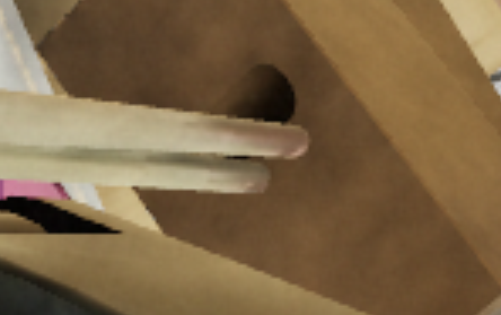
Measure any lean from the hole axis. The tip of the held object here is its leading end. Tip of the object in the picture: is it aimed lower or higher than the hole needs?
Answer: lower

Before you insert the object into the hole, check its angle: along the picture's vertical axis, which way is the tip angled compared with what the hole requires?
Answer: Down

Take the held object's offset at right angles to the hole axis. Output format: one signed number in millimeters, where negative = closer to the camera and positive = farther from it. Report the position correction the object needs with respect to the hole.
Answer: 8.5

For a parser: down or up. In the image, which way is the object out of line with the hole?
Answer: down
